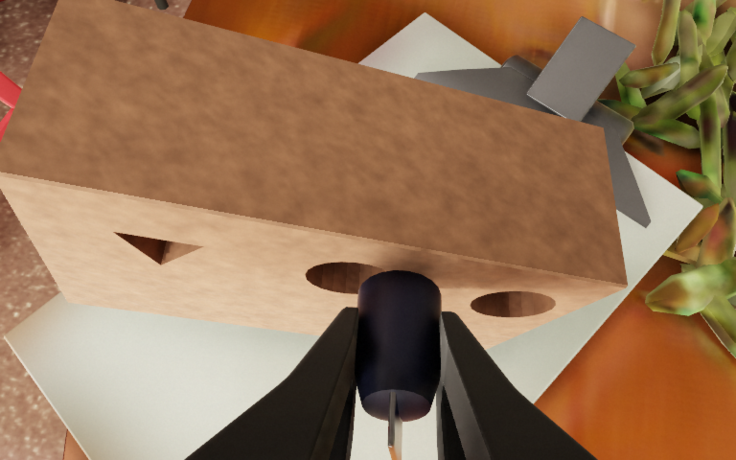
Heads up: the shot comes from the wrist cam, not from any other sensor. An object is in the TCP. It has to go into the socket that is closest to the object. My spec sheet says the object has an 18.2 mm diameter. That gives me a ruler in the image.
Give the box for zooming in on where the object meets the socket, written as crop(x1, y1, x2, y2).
crop(250, 120, 590, 460)
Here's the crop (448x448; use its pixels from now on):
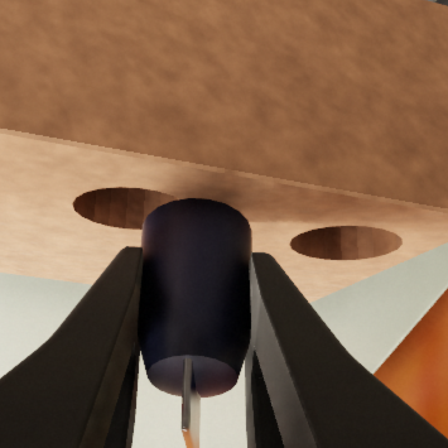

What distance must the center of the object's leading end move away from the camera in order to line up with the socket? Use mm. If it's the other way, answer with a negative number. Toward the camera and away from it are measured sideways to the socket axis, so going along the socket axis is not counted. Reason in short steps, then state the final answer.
Leading end at (196, 233), socket at (131, 209)
Gap along the axis ≈ 3.8 mm
Pushed straight in, it lands at (197, 212)
Its miss has a component of 1.3 px towards the camera
Scale that way ≈ 2.06 px/mm
Offset = 1.3 / 2.06 = 0.6 mm
Answer: 0.6

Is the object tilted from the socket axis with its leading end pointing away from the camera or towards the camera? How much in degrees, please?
Away, 19°
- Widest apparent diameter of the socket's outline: 119 px
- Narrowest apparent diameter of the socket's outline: 41 px
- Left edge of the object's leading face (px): (141, 229)
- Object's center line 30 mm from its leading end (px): (191, 405)
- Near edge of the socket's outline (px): (130, 187)
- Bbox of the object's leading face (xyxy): [142, 198, 251, 265]
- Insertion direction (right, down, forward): [0.05, -0.90, 0.43]
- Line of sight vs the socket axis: 70°
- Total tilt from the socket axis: 19°
